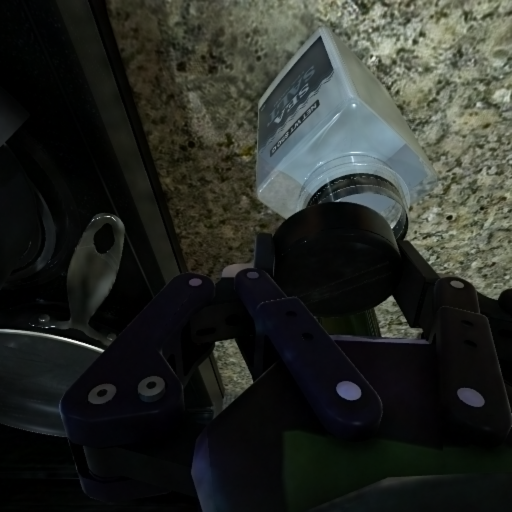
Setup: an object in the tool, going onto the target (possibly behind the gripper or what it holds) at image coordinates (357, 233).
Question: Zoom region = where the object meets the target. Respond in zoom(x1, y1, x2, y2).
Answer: zoom(180, 100, 450, 370)
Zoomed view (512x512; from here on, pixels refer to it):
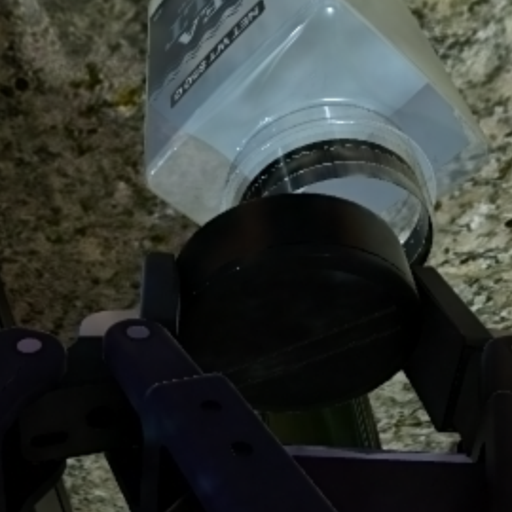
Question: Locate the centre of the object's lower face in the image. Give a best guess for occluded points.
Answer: (285, 282)
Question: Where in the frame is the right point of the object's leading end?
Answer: (404, 257)
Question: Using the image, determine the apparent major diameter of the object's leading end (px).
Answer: 235
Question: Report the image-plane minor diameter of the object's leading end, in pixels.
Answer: 162
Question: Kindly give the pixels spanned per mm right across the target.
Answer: 4.2
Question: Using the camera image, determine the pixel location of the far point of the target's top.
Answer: (348, 318)
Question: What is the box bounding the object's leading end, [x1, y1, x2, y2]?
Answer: [170, 190, 404, 354]
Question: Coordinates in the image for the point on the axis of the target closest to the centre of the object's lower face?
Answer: (343, 280)
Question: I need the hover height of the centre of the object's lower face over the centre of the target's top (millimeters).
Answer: 9.9
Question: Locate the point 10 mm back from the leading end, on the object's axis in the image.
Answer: (290, 313)
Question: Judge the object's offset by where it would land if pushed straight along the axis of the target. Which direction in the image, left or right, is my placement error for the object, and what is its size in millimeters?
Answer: Left, 13.3 mm
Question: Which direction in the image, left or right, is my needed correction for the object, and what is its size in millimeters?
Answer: Right, 13.3 mm
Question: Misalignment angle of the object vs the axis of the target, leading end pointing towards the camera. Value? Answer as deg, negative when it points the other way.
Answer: 1
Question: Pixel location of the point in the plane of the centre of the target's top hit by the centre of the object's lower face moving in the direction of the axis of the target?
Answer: (280, 254)
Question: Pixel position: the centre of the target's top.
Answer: (336, 253)
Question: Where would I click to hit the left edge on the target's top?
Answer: (239, 274)
